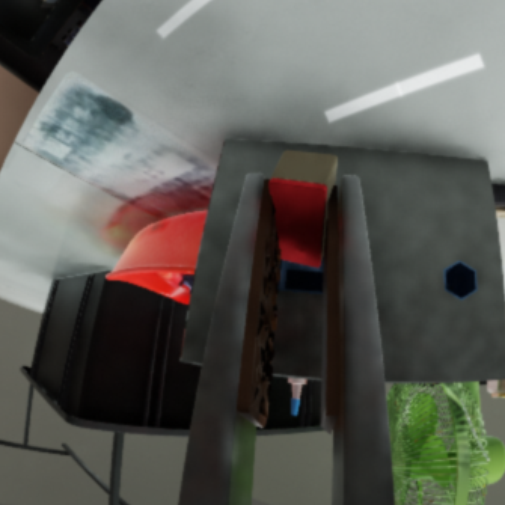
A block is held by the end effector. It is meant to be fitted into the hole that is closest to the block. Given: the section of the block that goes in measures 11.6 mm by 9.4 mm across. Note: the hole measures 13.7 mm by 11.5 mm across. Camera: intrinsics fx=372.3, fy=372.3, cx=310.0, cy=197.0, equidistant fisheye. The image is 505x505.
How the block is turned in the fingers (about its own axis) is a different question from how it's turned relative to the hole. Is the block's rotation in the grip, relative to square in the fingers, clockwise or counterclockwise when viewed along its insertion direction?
Clockwise
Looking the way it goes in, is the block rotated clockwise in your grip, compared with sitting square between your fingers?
Yes
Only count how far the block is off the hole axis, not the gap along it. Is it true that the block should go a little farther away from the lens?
No
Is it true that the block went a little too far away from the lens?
Yes
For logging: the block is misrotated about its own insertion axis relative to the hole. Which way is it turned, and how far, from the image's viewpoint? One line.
clockwise 12 degrees
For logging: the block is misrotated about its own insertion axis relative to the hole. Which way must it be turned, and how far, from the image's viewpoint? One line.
counterclockwise 12 degrees
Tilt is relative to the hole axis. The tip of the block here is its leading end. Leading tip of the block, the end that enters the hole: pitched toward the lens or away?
Toward the lens
